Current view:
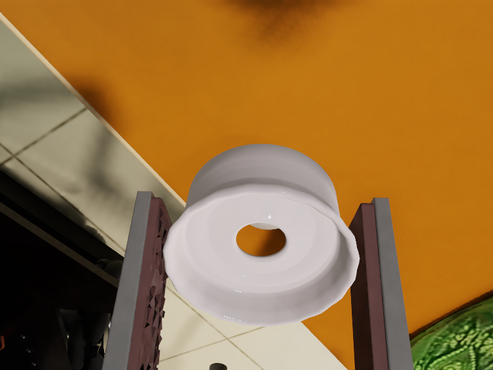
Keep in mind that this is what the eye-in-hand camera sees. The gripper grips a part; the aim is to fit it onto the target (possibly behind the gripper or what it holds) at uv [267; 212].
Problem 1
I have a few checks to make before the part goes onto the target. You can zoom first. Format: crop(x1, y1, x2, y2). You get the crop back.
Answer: crop(170, 70, 420, 320)
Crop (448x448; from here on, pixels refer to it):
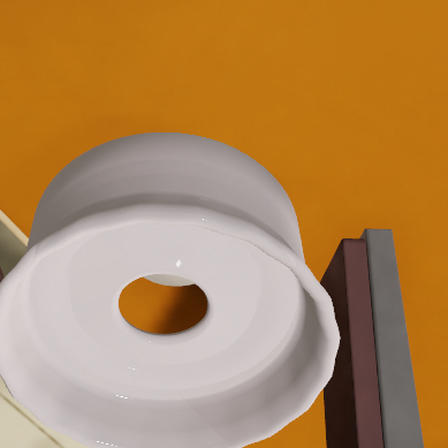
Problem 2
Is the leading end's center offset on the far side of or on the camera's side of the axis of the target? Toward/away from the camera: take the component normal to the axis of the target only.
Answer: camera's side
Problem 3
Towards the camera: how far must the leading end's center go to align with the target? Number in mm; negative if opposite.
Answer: -3.4
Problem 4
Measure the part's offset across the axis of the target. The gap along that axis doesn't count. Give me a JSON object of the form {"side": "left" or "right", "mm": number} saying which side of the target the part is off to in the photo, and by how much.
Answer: {"side": "left", "mm": 1.7}
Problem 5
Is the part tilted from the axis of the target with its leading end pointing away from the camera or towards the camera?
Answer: away
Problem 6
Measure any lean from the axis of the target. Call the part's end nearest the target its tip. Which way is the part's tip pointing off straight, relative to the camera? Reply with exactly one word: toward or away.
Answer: away
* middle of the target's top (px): (175, 255)
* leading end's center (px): (164, 244)
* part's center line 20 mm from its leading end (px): (161, 336)
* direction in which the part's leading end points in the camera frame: [0.05, -0.59, 0.80]
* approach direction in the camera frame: [0.05, -0.64, 0.77]
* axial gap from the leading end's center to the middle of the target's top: 1.3 mm
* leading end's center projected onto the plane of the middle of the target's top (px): (165, 238)
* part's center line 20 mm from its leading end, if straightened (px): (161, 341)
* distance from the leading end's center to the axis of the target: 3.9 mm
